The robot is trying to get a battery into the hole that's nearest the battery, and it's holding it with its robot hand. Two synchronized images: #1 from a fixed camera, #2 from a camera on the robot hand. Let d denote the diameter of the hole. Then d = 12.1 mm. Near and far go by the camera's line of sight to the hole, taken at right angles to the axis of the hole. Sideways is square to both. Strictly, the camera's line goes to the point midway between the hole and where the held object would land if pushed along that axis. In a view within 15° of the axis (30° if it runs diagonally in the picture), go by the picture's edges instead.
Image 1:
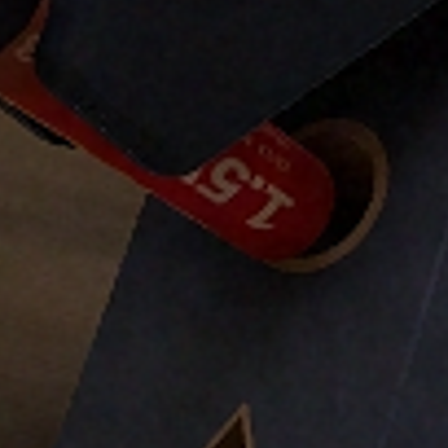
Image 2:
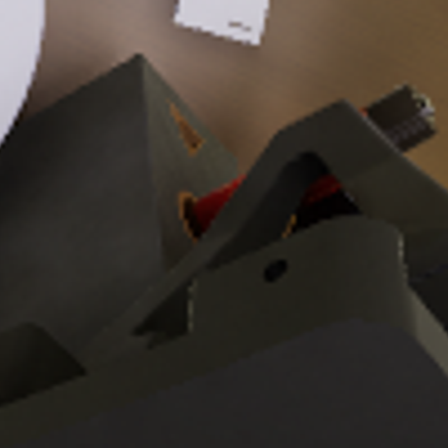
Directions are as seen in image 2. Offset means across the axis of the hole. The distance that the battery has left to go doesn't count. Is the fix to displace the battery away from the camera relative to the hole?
No
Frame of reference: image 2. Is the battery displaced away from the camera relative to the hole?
Yes
